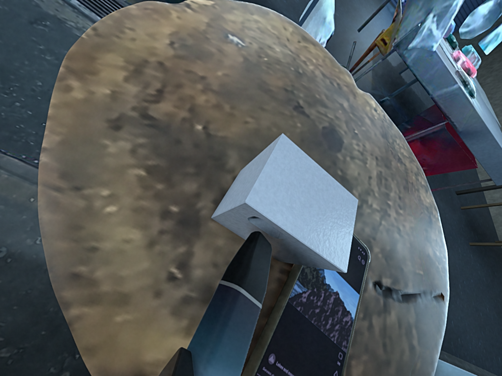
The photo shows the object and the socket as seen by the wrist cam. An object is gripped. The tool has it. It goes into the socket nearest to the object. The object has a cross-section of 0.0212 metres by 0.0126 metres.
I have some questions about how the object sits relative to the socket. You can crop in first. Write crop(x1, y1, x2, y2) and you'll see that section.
crop(150, 116, 410, 376)
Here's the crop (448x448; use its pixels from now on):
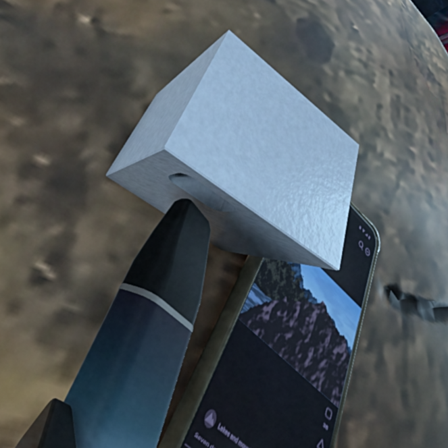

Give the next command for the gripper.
Swing the object's tail end 11.0 degrees farther from the camera, pivoting on its leading end. Roll it 21.1 degrees counterclockwise, as seen from its tail end. Move the object 2.4 mm closer to the camera. Then guide it straight in.

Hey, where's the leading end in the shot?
(194, 211)

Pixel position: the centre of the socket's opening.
(201, 193)

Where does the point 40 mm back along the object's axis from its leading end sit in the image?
(131, 371)

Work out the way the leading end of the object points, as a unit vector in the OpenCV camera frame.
[0.38, -0.67, 0.63]

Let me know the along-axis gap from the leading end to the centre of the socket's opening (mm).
5.2 mm

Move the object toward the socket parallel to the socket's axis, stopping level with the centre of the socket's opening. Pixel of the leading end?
(201, 196)

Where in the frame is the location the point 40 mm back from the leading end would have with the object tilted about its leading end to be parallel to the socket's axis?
(128, 364)

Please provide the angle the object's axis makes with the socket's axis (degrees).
11.2 degrees
